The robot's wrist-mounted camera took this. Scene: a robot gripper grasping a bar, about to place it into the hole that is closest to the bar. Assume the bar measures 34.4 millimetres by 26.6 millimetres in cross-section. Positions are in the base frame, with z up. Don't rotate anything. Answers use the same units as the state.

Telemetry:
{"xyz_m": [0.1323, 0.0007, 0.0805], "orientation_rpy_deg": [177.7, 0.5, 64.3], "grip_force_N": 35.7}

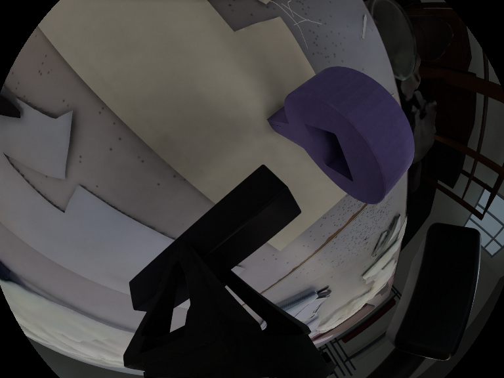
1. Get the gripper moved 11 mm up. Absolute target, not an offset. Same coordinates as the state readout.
[0.1323, 0.0007, 0.0915]
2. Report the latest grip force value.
35.7 N
